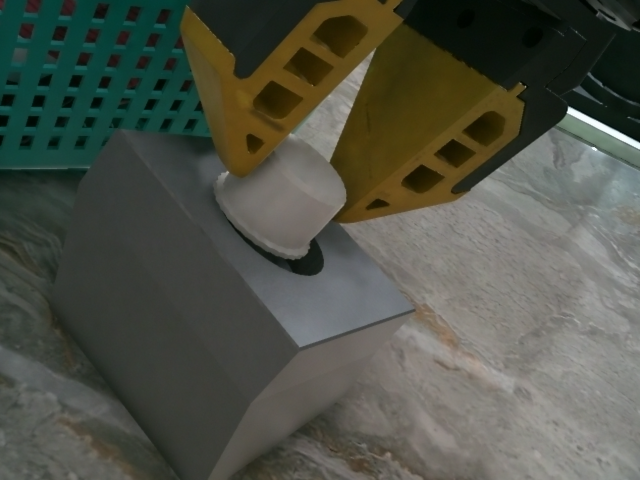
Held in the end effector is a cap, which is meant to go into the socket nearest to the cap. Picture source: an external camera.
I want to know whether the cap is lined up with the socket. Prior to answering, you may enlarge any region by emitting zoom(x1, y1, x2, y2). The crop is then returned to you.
zoom(160, 110, 370, 320)
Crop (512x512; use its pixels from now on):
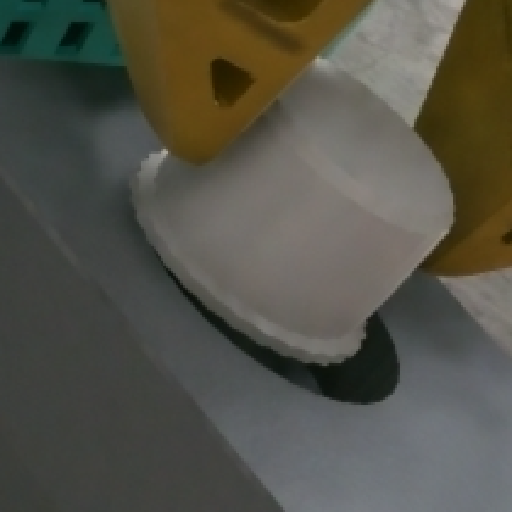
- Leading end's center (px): [247, 259]
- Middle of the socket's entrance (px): [275, 288]
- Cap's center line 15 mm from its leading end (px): [326, 167]
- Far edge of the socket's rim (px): [312, 241]
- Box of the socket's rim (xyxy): [143, 179, 399, 403]
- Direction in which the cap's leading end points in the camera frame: [-0.63, 0.68, 0.39]

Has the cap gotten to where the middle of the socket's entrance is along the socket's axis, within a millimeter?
Yes
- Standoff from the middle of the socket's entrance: 0.9 mm
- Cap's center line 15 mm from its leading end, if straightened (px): [324, 165]
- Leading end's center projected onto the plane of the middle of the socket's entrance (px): [242, 264]

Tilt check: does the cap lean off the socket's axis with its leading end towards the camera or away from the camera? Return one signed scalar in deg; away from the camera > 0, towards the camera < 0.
0
